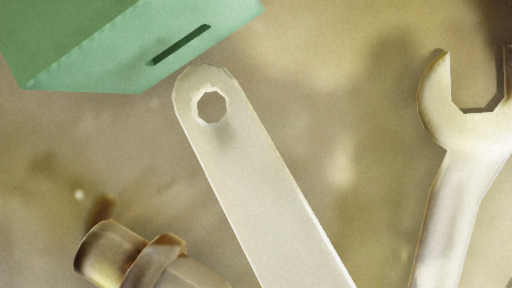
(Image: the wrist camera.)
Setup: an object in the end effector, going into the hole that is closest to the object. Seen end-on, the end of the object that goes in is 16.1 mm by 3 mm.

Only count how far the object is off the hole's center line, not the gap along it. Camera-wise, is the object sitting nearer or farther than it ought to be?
nearer
